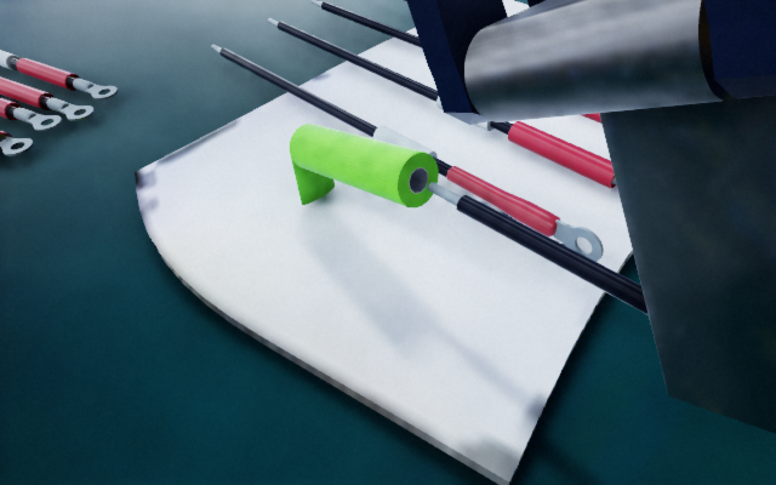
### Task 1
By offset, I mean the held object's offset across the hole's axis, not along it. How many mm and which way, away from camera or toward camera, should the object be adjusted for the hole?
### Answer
4.2 mm toward the camera.
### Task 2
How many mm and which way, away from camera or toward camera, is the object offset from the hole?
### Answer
4.2 mm away from the camera.
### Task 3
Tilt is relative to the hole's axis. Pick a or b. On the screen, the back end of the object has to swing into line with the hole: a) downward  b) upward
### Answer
b
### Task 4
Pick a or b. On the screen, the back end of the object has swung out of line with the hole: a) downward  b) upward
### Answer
a
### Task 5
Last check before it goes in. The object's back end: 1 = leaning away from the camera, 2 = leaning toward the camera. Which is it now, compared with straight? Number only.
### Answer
1
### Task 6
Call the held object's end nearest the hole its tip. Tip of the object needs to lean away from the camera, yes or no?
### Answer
Yes
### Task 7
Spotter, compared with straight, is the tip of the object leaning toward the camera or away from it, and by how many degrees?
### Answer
Toward the camera, 6°
